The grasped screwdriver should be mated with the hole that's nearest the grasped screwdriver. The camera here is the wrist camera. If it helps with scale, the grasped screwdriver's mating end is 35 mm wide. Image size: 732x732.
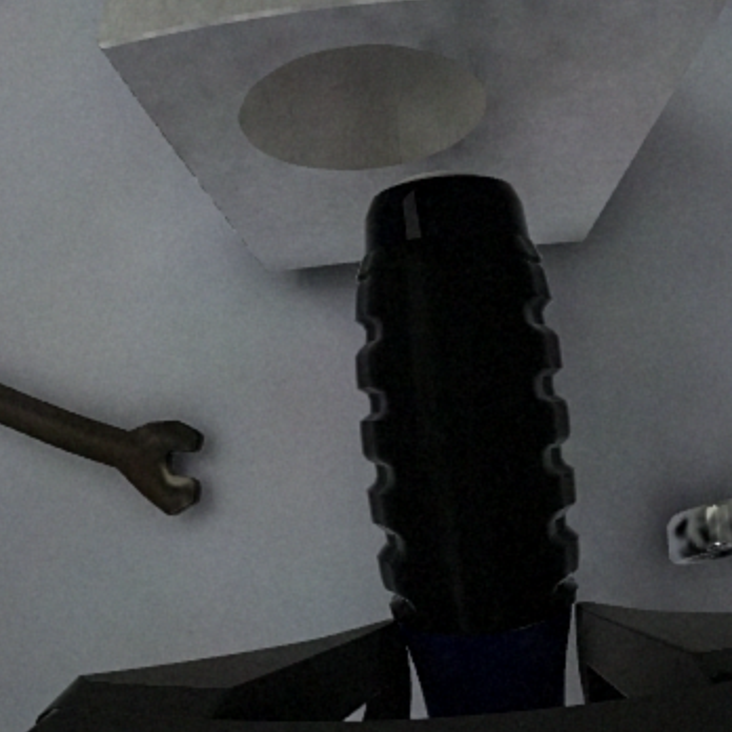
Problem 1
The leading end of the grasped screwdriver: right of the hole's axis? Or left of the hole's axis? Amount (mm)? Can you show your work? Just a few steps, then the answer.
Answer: Leading end at (441, 182), hole at (362, 116)
Gap along the axis ≈ 6.2 mm
Pushed straight in, it lands at (437, 151)
Its miss has a component of 71.7 px right
Scale that way ≈ 5.99 px/mm
Offset = 71.7 / 5.99 = 12.0 mm
So: 12.0 mm right
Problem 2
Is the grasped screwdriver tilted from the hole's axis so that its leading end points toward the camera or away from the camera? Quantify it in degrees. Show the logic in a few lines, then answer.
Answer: If it were straight, the grasped screwdriver would be seen about 66° from end-on
It's seen about 73° from end-on
Its back end leans 73 - 66 = 7° away from the camera, so its leading end points toward the camera
So: 7 deg toward
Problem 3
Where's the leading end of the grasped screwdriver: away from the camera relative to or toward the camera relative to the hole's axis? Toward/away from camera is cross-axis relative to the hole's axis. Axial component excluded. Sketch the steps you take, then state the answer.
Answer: Leading end at (441, 182), hole at (362, 116)
Gap along the axis ≈ 6.2 mm
Pushed straight in, it lands at (437, 151)
Its miss has a component of 41.6 px away from the camera
Scale that way ≈ 2.8 px/mm
Offset = 41.6 / 2.8 = 14.9 mm
So: away
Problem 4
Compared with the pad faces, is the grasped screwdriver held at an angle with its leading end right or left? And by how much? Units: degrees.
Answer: 0 deg
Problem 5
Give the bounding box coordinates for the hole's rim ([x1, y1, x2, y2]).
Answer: [238, 44, 485, 170]
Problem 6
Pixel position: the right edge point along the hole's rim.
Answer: (486, 105)
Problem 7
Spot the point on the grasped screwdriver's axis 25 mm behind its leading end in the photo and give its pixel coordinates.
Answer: (454, 323)
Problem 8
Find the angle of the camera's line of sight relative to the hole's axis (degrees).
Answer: 60
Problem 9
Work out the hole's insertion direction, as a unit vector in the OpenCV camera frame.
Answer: [-0.12, -0.98, 0.14]
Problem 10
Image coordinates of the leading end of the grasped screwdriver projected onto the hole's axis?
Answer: (364, 150)
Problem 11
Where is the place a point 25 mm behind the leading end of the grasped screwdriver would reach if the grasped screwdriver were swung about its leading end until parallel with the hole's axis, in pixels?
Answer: (456, 320)
